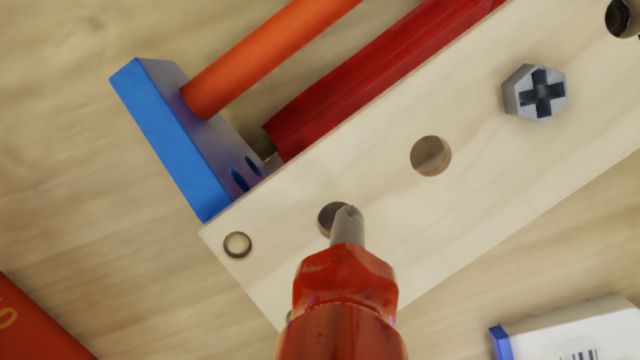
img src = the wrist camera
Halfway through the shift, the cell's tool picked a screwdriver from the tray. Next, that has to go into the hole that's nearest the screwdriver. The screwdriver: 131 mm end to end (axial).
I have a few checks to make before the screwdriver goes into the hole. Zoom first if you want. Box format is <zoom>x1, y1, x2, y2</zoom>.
<zoom>300, 110, 450, 260</zoom>
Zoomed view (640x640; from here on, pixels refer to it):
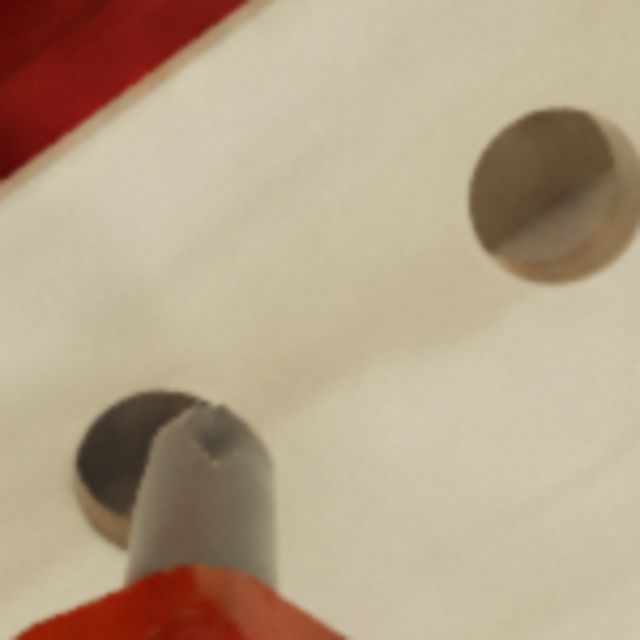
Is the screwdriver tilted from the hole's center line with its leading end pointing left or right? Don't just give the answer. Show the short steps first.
Leading end at x=210, y=424
30 mm back along its center line: x=201, y=588
If it were straight, that would be at x=250, y=550
The difference has a component of 56.7 px left
At about 15.17 px/mm, that's 56.7 / 15.17 = 3.7 mm
Its tail end leans asin(3.7 / 30) = 7° that way, so its leading end points right
Answer: Right
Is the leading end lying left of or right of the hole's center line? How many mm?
Right, 5.0 mm
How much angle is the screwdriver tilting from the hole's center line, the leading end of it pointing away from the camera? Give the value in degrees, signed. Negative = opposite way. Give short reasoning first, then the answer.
If it were straight, the screwdriver would be seen about 17° from end-on
It's seen about 21° from end-on
Its tail end leans 21 - 17 = 4° away from the camera, so its leading end points toward the camera
Answer: -4
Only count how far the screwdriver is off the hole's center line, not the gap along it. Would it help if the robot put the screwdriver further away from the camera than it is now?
Yes
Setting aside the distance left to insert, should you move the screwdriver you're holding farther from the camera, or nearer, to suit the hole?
Farther
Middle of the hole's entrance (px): x=161, y=475
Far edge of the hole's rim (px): x=182, y=554
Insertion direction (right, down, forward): [-0.03, -0.21, 0.98]
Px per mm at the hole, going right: 11.8
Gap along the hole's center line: 8.9 mm
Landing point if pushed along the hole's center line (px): x=201, y=395
